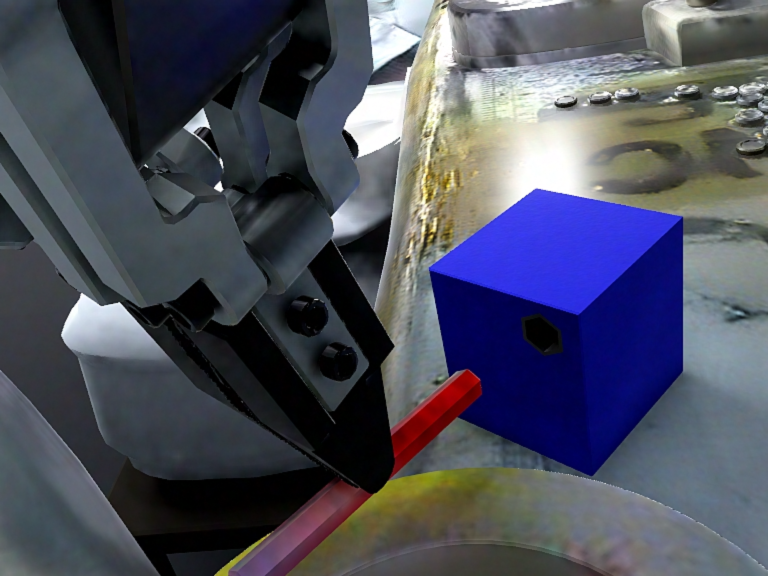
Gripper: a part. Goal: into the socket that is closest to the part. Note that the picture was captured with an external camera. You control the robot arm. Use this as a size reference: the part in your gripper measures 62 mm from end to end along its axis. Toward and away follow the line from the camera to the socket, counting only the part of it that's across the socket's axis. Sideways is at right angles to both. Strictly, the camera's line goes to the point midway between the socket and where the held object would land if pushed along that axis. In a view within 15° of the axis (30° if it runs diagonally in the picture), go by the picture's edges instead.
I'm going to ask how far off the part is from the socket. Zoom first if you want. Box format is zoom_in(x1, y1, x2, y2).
zoom_in(340, 220, 630, 510)
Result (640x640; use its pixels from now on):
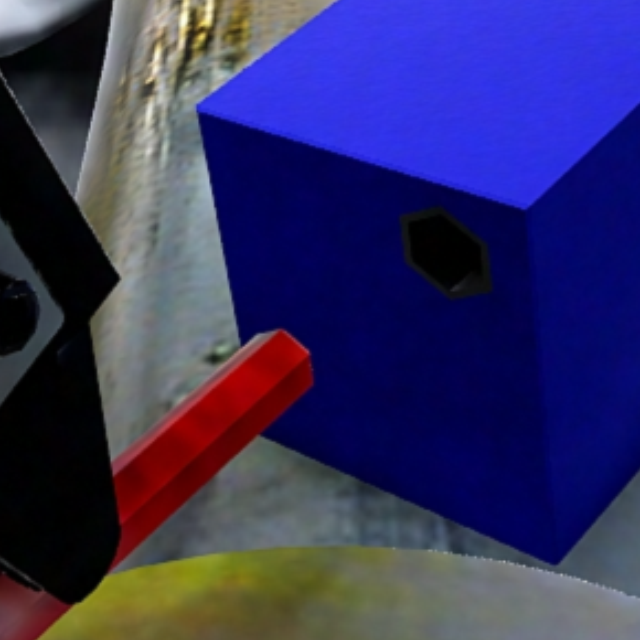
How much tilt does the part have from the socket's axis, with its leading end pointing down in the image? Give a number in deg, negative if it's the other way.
0
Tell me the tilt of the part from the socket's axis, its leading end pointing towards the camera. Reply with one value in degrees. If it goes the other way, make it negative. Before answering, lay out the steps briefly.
If it were straight, the part would be seen about 56° from end-on
It's seen about 54° from end-on
Its back end leans 56 - 54 = 2° towards the camera, so its leading end points away from the camera
So: -2
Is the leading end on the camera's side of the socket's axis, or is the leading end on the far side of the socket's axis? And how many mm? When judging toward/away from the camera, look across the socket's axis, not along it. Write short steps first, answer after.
Leading end at (289, 355), socket at (445, 253)
Gap along the axis ≈ 15.0 mm
Pushed straight in, it lands at (382, 271)
Its miss has a component of 58.1 px away from the camera
Scale that way ≈ 6.6 px/mm
Offset = 58.1 / 6.6 = 8.8 mm
So: 8.8 mm to the far side
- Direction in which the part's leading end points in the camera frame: [0.66, -0.48, 0.58]
